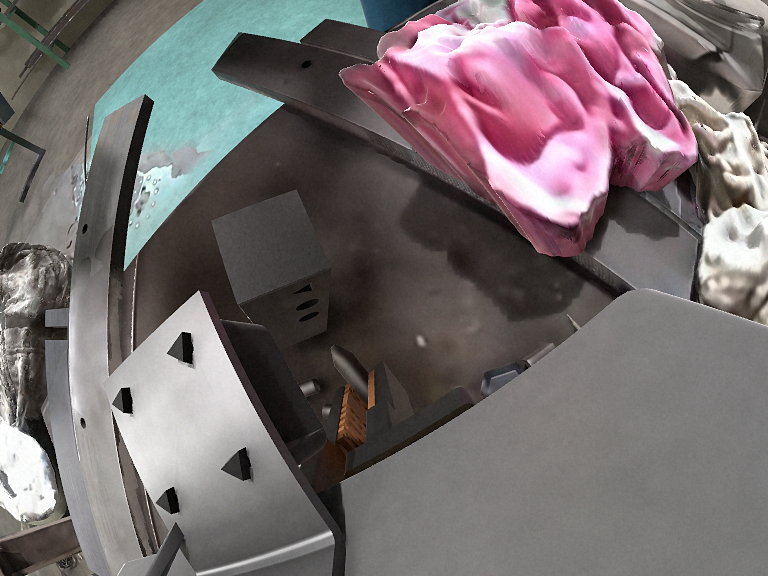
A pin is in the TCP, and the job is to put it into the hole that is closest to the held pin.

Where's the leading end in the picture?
(333, 346)

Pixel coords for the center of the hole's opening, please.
(307, 304)

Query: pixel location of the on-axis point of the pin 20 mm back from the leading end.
(366, 387)

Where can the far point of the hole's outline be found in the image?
(308, 307)

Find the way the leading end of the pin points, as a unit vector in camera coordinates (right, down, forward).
[-0.58, -0.80, -0.15]

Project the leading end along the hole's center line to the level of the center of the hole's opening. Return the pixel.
(314, 303)

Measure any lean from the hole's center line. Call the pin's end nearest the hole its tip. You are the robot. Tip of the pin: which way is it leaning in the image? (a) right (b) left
b

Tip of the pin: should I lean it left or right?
Right.

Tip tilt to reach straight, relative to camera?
19° away from the camera.

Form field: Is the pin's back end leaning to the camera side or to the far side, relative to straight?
The back end leans 19° to the far side.

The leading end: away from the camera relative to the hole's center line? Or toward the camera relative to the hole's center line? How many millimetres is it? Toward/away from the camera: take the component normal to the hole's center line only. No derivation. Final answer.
away, 1.9 mm
